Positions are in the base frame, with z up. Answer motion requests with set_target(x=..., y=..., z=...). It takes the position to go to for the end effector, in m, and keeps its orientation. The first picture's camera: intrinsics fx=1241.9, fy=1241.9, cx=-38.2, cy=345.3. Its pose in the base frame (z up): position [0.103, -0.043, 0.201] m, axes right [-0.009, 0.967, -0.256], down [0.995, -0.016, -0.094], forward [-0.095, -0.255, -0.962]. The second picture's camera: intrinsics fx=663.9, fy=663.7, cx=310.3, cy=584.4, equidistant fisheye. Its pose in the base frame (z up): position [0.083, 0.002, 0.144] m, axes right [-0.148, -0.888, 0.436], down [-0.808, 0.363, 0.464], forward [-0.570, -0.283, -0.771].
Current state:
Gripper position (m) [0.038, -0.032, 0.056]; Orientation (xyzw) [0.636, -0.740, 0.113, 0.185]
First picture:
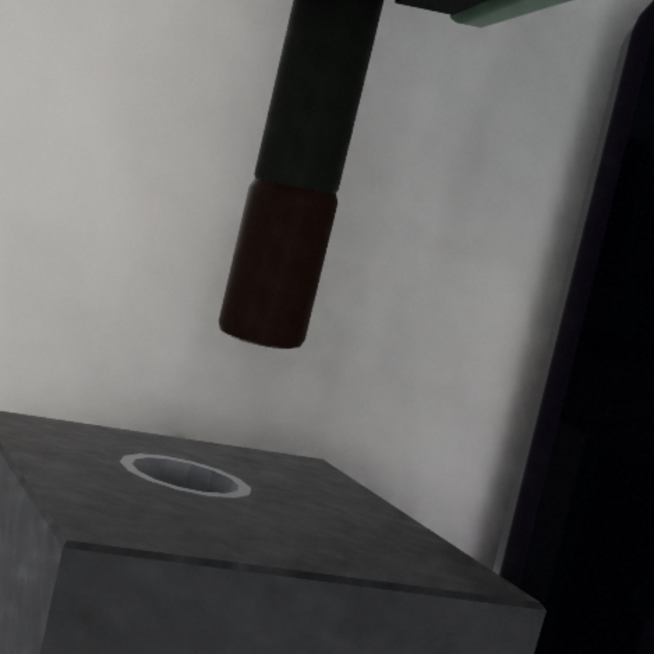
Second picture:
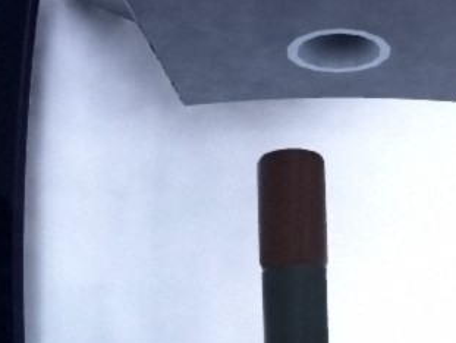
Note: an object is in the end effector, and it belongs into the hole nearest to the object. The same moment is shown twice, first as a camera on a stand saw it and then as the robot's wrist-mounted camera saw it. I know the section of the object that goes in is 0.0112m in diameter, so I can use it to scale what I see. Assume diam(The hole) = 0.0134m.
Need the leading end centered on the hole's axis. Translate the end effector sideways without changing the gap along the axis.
set_target(x=0.039, y=-0.037, z=0.065)
